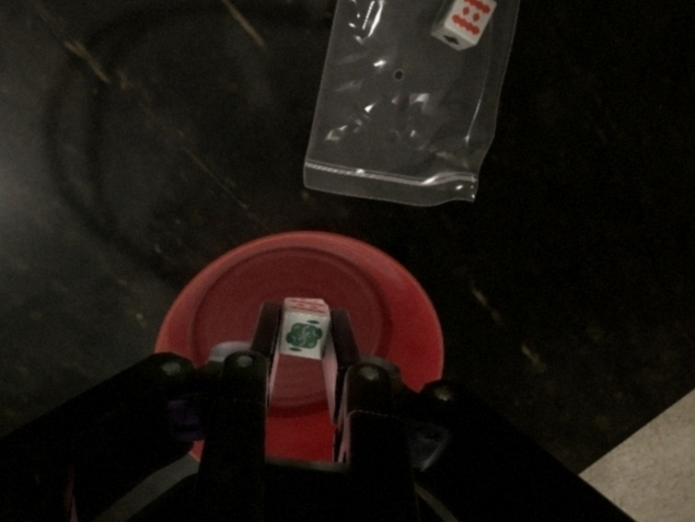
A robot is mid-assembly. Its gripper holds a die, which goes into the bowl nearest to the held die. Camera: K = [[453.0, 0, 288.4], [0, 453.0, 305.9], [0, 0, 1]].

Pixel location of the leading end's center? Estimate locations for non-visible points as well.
(303, 320)

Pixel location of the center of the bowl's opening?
(302, 377)

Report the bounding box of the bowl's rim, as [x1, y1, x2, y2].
[157, 236, 440, 489]

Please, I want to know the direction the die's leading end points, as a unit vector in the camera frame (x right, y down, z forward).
[0.02, -0.28, 0.96]

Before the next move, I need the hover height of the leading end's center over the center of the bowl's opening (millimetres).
7.8 mm

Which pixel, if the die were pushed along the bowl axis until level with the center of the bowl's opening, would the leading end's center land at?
(300, 312)

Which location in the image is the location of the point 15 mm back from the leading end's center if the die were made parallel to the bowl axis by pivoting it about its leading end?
(310, 337)

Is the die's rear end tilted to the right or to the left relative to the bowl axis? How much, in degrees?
left, 6°

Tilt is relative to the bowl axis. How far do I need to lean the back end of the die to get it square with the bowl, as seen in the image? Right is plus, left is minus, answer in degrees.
6°

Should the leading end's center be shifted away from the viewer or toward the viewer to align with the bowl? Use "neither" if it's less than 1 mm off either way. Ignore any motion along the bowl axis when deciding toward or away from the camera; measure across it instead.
away

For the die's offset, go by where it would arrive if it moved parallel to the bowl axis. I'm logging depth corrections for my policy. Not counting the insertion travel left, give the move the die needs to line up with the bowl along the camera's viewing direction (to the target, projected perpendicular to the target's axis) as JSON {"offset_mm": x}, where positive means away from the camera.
{"offset_mm": 27.7}

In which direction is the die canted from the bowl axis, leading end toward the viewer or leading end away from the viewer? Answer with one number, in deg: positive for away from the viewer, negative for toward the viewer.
7
